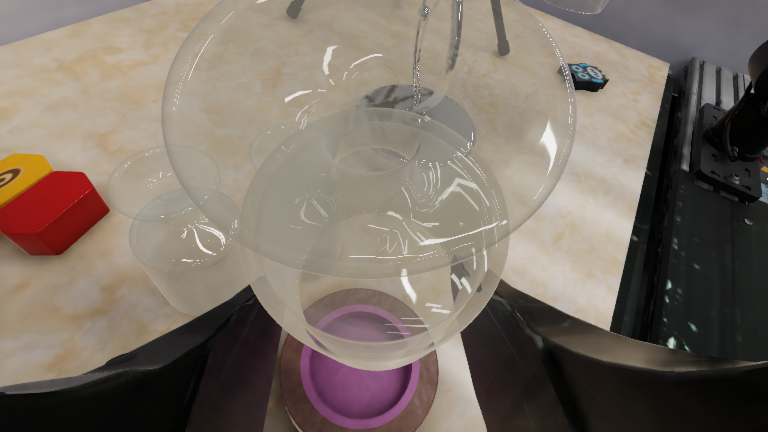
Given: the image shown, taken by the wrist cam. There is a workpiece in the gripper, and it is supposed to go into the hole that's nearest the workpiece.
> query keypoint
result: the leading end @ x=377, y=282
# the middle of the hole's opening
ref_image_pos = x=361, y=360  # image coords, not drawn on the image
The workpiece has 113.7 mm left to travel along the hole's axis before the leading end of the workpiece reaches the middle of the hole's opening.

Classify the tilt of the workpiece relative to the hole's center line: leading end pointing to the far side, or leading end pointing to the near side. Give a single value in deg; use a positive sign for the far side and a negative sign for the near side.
14

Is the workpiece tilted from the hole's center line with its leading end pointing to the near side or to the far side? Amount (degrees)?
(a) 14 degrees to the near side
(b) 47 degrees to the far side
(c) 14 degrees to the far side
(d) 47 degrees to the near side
c

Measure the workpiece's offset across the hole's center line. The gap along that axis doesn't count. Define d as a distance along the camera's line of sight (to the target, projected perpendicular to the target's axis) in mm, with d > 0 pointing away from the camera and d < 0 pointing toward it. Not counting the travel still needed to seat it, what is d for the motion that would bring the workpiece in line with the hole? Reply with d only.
1

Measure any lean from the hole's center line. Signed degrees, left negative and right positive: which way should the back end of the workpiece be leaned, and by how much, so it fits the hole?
+4°

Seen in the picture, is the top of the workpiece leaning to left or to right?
left

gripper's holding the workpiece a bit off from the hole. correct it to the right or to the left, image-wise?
to the right

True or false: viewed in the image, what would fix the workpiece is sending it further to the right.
True
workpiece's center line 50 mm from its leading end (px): x=376, y=240
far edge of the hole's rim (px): x=376, y=313
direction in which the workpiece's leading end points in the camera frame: [-0.01, 0.42, 0.91]
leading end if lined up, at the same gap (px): x=388, y=283
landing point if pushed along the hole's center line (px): x=354, y=360
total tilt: 15 degrees
